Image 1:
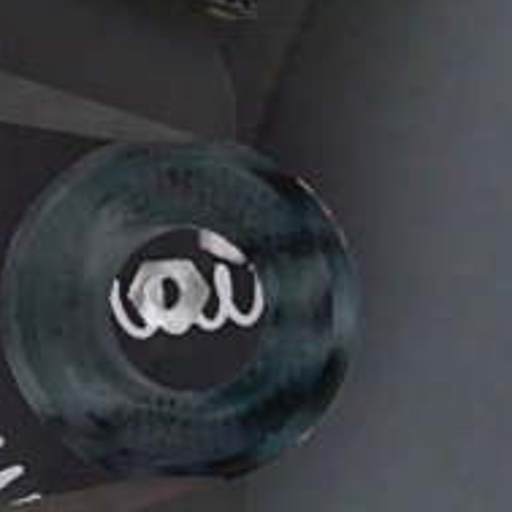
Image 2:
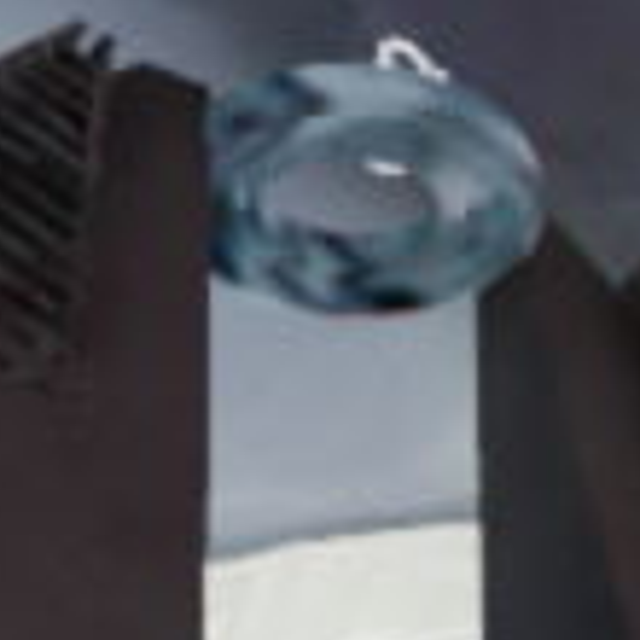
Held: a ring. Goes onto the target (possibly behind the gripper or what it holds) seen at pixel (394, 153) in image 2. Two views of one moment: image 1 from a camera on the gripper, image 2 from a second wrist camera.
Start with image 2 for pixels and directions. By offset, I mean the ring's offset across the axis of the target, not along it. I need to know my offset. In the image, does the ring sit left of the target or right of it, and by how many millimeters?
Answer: Left of it, 5.1 mm
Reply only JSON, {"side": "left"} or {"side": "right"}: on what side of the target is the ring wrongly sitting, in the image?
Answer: {"side": "left"}
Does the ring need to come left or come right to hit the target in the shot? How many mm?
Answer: Right, 5.1 mm
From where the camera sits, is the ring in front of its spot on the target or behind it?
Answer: behind
